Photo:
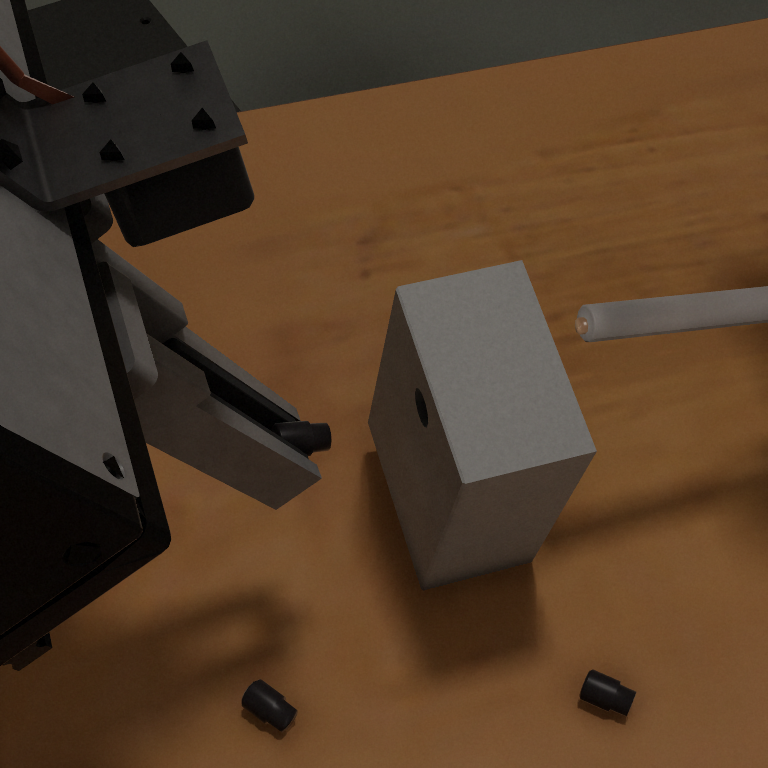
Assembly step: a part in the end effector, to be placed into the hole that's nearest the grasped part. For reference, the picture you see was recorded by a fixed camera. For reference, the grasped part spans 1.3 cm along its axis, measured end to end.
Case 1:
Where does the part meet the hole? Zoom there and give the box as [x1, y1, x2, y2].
[280, 300, 500, 520]
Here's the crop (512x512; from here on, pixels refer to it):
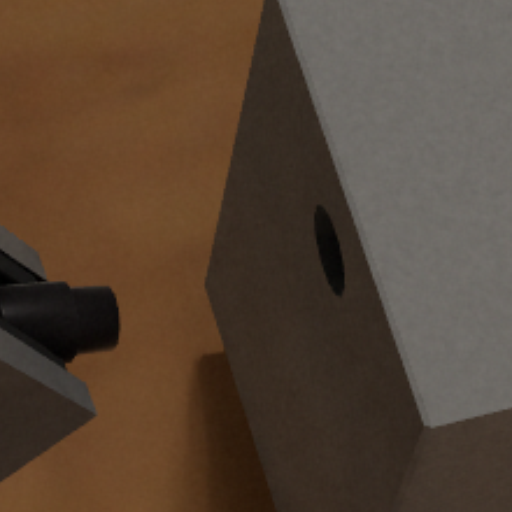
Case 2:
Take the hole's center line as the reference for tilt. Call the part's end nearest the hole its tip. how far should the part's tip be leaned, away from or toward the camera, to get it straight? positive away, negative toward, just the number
-10°
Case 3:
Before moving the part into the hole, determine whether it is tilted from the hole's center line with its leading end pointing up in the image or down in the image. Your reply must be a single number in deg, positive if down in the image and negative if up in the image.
8
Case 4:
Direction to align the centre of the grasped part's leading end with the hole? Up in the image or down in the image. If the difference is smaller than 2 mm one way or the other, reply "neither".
neither
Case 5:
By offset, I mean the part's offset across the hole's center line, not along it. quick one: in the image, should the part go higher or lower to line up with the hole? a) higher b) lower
a
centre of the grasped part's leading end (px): (108, 318)
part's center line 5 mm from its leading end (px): (60, 322)
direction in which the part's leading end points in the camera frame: [0.93, -0.07, 0.37]
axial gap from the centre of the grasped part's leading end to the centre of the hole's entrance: 2.3 cm
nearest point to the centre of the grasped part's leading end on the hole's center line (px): (106, 302)
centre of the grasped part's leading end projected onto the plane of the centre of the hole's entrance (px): (330, 266)
